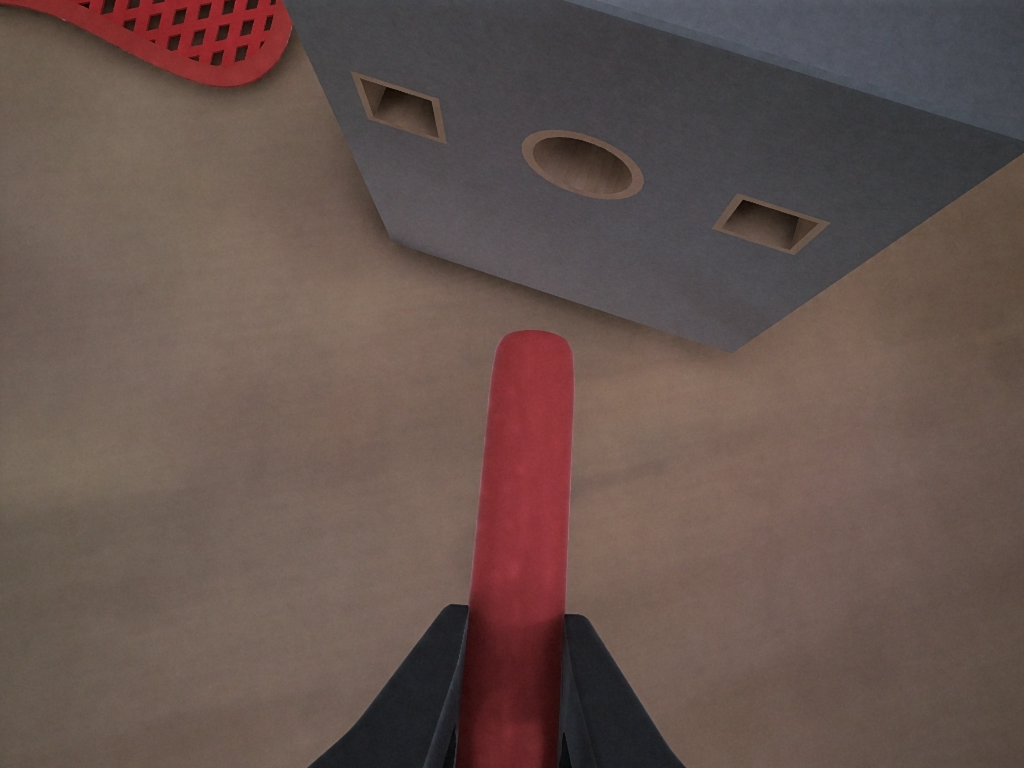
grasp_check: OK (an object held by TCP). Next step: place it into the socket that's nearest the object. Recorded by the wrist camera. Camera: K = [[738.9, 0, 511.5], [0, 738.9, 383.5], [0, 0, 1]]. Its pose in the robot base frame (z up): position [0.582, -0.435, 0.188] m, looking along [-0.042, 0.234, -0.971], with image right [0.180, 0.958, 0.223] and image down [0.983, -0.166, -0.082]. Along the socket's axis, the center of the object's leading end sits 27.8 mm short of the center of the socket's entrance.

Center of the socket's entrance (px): (581, 167)
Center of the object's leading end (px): (535, 343)
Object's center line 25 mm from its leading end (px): (524, 499)
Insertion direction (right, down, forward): [0.32, -0.93, 0.15]
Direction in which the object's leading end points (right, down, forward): [0.07, -0.94, 0.34]
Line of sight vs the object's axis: 66.8°
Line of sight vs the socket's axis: 64.1°
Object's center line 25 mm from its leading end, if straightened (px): (483, 493)
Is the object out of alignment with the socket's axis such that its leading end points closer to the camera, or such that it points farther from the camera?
Farther
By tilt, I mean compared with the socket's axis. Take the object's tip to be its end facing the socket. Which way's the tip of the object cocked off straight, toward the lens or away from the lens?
Away
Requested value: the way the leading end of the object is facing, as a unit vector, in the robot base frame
[-0.92, 0.31, -0.24]
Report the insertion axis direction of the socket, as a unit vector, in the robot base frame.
[-0.87, 0.50, 0.00]
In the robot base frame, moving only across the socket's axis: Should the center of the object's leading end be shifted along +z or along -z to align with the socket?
+z
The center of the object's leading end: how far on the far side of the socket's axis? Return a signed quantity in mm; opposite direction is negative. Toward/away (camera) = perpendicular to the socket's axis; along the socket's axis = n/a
+5.8
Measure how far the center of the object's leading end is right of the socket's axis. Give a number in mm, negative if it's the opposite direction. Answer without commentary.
+2.0
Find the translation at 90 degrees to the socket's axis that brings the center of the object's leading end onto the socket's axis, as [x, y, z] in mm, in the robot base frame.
[-1.5, -2.7, 5.3]
